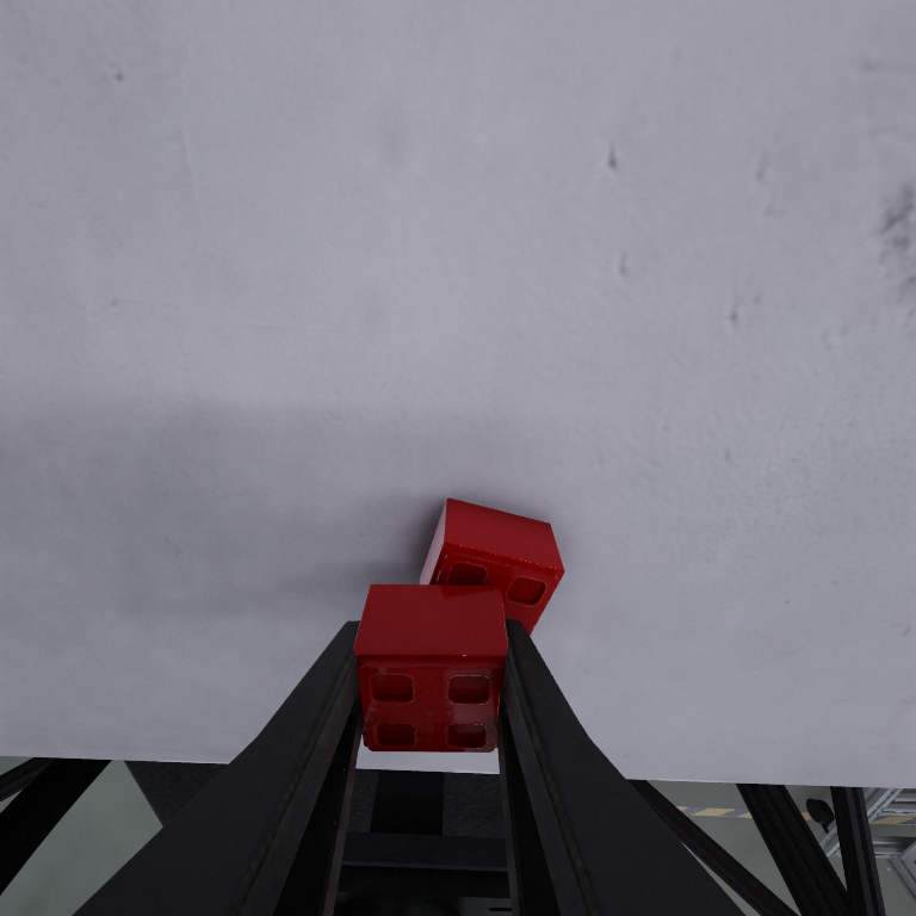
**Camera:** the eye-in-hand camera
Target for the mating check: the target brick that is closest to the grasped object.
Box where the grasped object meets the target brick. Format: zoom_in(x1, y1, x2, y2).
zoom_in(370, 510, 710, 850)
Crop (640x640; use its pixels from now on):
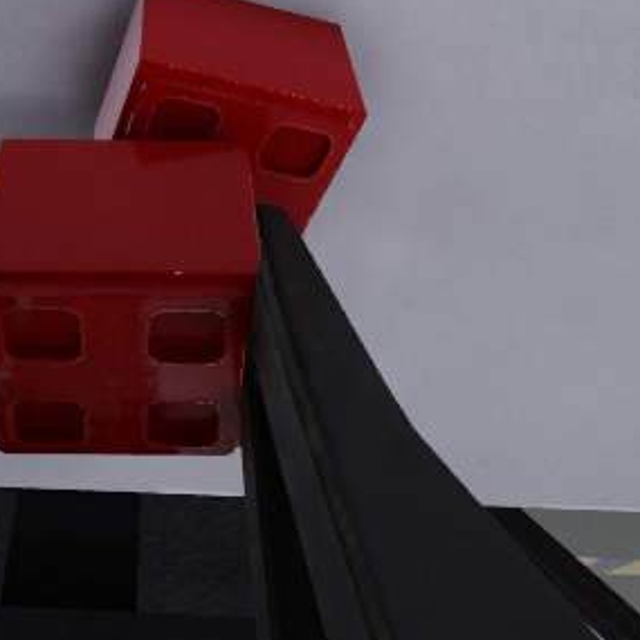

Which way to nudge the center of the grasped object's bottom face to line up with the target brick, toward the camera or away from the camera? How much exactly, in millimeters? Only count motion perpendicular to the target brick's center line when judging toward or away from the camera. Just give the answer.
5.4 mm toward

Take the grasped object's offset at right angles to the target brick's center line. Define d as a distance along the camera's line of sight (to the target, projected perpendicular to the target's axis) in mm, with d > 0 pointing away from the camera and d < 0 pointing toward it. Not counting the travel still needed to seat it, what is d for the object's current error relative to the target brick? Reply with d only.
5.4

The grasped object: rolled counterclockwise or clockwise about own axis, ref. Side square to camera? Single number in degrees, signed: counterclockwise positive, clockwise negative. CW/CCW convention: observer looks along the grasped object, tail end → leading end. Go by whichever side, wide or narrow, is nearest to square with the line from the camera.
3

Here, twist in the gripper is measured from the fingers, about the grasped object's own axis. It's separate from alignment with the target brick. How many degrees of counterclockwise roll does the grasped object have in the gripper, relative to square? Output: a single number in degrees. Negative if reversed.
1

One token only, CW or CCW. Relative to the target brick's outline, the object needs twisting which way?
CW

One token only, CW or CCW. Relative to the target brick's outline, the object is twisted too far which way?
CCW

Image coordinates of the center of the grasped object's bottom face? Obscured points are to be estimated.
(123, 226)

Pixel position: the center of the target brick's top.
(220, 181)

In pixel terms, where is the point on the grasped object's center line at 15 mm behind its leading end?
(117, 331)

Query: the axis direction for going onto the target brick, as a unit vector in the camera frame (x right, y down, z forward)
[0.01, -0.46, 0.89]

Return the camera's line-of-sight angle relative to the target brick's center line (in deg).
47

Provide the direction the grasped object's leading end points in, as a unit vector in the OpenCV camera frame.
[0.00, -0.44, 0.90]

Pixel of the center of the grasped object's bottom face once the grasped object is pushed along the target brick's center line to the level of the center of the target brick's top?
(125, 207)
